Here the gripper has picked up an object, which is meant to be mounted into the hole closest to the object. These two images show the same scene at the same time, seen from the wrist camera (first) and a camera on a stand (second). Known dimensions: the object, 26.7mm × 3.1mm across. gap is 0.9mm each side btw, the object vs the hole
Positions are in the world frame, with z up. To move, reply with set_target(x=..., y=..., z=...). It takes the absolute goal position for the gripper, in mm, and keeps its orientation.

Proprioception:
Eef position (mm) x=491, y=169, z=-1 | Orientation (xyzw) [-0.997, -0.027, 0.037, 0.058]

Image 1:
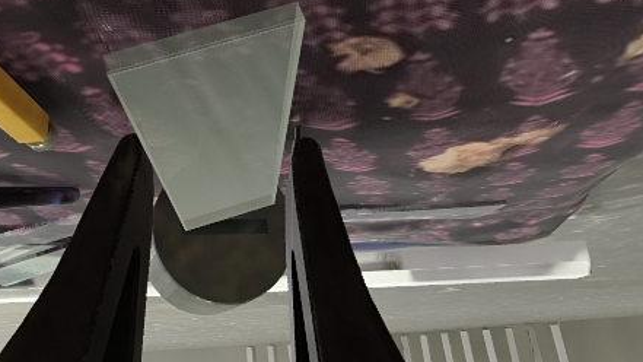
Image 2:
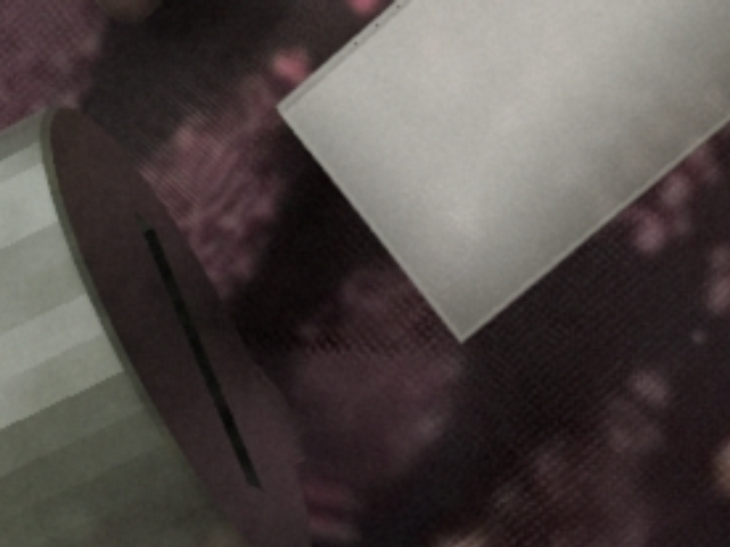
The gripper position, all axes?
x=491, y=169, z=-1
